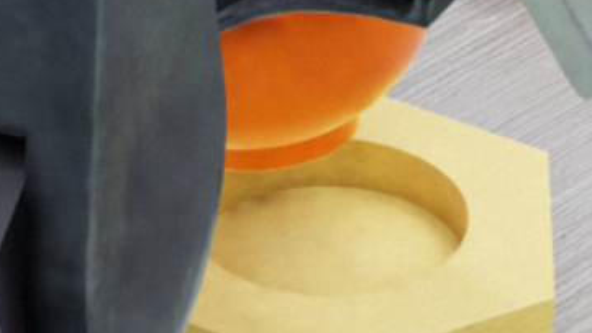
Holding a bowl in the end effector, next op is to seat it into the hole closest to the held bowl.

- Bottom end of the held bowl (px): [271, 131]
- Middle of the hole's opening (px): [328, 213]
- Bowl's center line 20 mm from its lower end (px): [262, 68]
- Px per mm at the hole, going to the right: 3.5
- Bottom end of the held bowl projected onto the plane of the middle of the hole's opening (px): [272, 192]
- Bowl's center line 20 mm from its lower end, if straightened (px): [271, 72]
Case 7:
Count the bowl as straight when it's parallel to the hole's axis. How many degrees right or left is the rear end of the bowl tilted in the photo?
8° left.
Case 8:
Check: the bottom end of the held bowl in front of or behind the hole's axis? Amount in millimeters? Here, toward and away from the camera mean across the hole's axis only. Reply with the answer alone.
11 mm behind
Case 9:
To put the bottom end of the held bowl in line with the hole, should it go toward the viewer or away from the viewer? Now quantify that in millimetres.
11 mm toward
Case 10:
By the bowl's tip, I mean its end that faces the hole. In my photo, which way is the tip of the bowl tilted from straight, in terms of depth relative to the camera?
Toward the camera
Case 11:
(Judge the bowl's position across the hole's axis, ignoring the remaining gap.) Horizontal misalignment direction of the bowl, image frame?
left
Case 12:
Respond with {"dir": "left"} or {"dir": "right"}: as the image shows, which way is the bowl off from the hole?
{"dir": "left"}
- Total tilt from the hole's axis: 10 degrees
